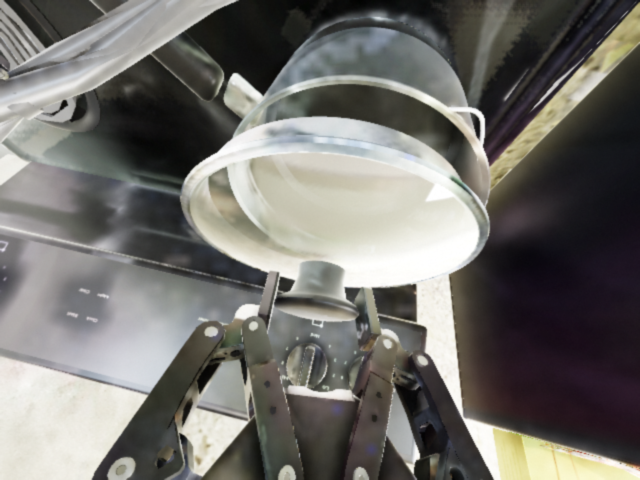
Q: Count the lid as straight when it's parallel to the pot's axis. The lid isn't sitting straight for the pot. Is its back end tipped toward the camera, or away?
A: Away
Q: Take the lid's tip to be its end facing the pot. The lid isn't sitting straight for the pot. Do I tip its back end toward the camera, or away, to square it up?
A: Toward
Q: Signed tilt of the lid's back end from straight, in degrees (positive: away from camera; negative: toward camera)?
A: +5°
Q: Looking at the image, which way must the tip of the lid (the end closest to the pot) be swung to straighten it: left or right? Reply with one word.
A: right
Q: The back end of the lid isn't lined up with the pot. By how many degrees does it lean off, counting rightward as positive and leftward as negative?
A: +4°
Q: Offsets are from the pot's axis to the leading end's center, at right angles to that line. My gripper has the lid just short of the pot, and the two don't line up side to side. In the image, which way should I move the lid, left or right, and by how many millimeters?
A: Right, 9.0 mm
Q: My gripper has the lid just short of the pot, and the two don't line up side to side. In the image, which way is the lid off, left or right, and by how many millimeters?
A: Left, 9.0 mm
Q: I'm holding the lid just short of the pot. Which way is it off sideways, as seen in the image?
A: Left.
